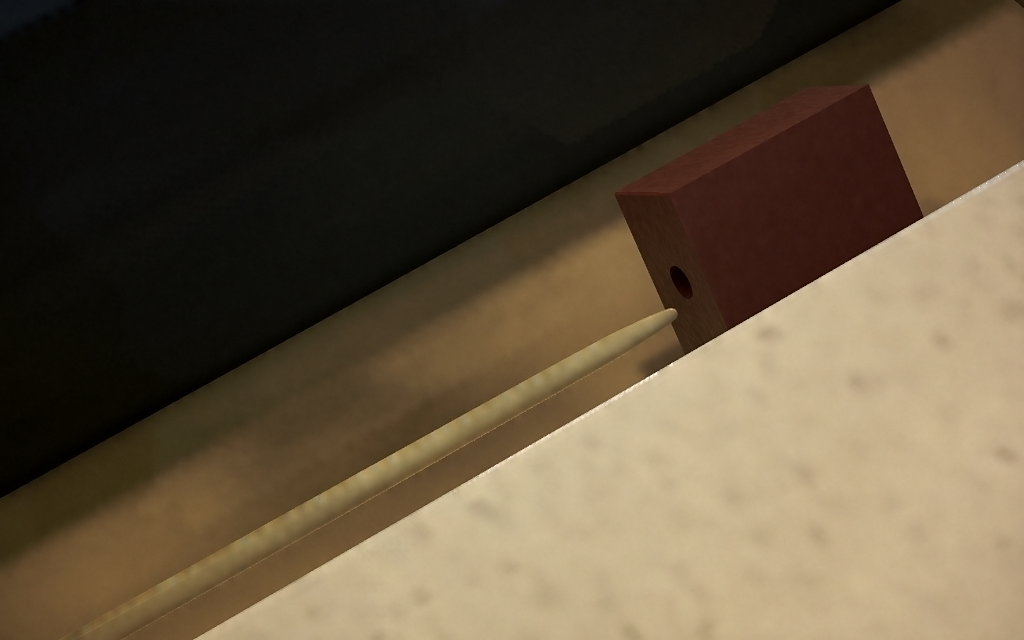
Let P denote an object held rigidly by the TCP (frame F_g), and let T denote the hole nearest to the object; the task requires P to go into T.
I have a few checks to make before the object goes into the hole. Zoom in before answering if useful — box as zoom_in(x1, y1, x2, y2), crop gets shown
zoom_in(550, 230, 730, 410)
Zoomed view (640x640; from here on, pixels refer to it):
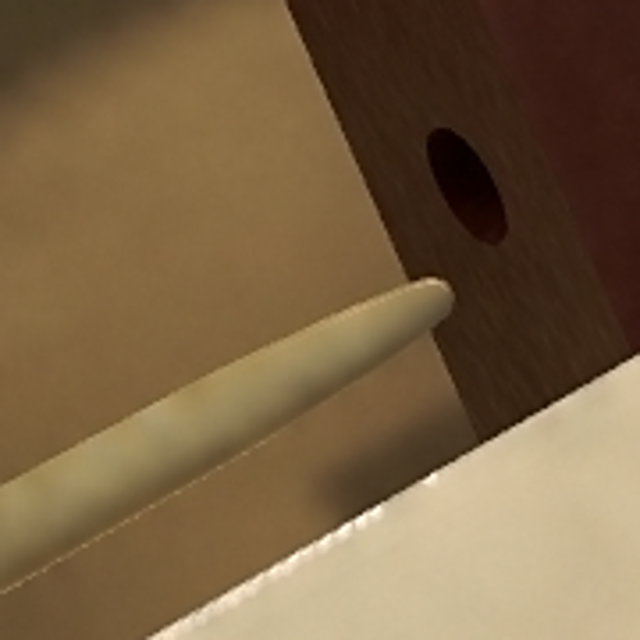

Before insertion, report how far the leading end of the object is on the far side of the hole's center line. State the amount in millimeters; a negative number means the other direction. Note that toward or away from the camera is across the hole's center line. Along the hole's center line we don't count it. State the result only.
0.0

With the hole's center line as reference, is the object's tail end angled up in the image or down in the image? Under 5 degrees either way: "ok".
ok

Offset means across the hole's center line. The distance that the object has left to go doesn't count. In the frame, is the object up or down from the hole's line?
It's down from the line in the frame.

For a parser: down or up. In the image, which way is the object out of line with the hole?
down

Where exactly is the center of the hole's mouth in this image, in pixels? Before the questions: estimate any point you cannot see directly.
(466,186)

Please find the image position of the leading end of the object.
(447,290)

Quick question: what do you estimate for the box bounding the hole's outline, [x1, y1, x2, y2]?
[427, 127, 507, 245]

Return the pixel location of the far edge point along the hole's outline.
(444,199)

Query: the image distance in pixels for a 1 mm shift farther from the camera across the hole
6.5

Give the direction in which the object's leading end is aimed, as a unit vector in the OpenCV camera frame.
[0.83, -0.45, 0.34]

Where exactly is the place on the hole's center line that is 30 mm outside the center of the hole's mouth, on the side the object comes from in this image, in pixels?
(56,418)

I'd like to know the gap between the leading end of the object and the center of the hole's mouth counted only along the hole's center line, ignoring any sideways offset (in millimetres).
4.5

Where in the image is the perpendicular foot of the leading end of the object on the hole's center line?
(406,220)

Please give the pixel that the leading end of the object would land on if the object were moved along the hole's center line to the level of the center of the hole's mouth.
(507,256)
